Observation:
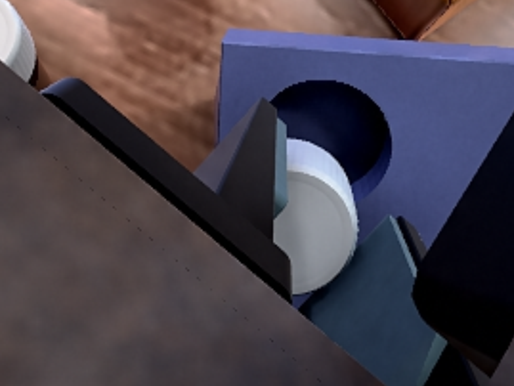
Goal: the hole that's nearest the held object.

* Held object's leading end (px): (288, 199)
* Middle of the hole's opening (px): (321, 146)
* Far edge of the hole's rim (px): (321, 210)
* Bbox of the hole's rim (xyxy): [252, 79, 392, 210]
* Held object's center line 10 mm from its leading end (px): (288, 219)
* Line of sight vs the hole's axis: 22.7°
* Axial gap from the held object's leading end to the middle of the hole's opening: 6.2 mm
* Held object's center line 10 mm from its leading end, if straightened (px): (286, 223)
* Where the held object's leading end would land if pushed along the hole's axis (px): (288, 186)

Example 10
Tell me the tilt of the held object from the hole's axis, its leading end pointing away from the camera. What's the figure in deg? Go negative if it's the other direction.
+5.1

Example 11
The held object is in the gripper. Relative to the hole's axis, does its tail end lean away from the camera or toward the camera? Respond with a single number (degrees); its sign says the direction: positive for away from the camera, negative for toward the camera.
-5.1

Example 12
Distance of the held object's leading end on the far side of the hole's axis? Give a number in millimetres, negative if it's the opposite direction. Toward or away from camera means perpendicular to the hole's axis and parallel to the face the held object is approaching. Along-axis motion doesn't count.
+9.7

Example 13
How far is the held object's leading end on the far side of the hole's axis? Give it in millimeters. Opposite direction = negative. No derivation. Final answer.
+9.7

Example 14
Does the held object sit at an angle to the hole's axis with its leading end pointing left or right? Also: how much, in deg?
1.5° left

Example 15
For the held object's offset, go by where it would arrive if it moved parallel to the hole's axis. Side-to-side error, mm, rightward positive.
-7.4 mm

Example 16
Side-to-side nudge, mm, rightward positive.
7.4 mm
